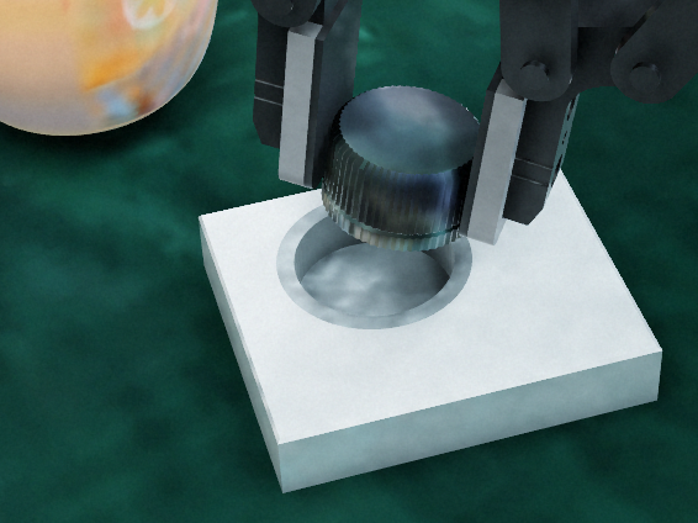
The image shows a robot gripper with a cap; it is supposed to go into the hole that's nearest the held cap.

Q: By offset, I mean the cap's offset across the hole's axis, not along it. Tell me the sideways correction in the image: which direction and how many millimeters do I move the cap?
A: Left, 5.2 mm
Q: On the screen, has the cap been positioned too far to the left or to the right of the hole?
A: It has been positioned too far to the right.
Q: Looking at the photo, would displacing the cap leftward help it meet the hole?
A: Yes
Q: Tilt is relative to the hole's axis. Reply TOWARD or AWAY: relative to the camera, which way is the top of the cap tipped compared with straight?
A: AWAY
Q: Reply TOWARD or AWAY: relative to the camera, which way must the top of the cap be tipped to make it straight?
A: TOWARD
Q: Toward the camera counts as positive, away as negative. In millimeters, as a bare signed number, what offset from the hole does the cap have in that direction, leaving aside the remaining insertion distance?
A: -5.8
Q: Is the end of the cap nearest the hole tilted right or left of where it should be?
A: left
